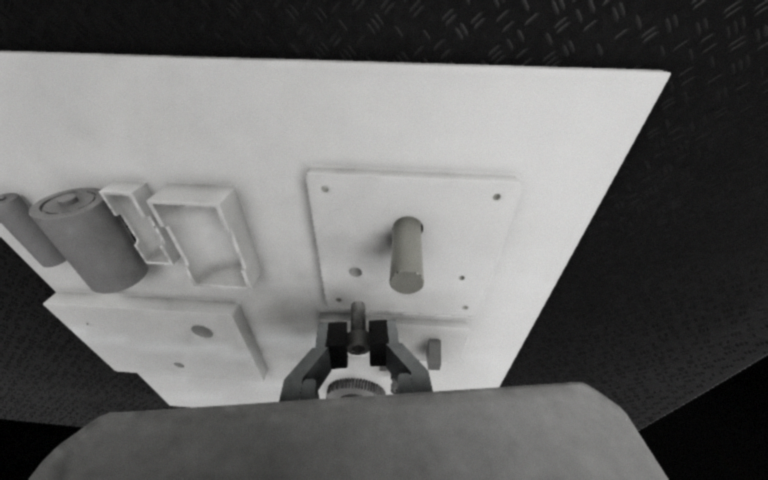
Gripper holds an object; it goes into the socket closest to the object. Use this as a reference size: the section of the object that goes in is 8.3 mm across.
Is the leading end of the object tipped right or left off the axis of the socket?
Left
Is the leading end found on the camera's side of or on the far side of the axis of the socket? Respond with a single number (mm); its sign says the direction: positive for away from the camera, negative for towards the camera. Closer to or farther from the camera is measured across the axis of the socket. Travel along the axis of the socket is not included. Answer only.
1
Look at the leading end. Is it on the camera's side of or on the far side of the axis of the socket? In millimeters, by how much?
Far side, 1 mm
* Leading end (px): [358, 305]
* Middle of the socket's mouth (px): [355, 272]
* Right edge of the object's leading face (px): [365, 305]
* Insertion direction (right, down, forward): [0.06, -0.62, 0.78]
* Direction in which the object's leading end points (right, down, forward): [-0.07, -0.66, 0.75]
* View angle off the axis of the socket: 46°
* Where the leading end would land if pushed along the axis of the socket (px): [363, 275]
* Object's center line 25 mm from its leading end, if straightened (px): [352, 342]
